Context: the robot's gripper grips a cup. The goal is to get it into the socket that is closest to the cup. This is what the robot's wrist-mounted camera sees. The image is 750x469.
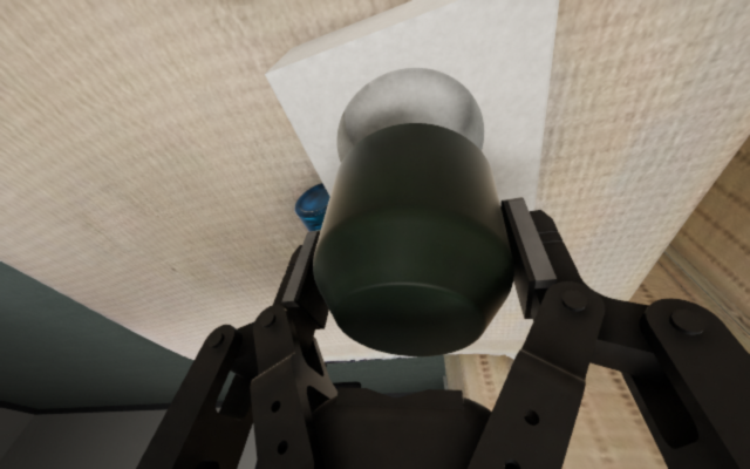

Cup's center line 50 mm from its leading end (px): [408, 284]

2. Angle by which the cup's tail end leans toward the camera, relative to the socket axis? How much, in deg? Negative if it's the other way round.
+1

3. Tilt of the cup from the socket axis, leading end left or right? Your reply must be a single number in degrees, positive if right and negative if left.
+4

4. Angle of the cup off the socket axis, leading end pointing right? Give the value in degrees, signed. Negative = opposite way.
+4

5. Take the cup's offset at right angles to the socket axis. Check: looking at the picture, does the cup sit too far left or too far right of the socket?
Too far left

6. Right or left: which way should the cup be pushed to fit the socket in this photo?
It should be pushed to the right.
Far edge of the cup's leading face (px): [415, 252]
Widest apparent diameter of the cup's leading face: 160 px
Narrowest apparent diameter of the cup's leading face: 129 px
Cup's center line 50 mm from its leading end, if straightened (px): [418, 286]
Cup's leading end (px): [411, 200]
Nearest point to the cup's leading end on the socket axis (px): [411, 181]
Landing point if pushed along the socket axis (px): [408, 167]
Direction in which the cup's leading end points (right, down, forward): [0.11, -0.70, 0.70]
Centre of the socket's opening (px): [408, 149]
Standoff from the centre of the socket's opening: 30 mm

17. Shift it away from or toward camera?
Toward

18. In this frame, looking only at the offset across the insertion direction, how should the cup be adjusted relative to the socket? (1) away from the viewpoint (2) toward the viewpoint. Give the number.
2
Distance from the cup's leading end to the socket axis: 11 mm
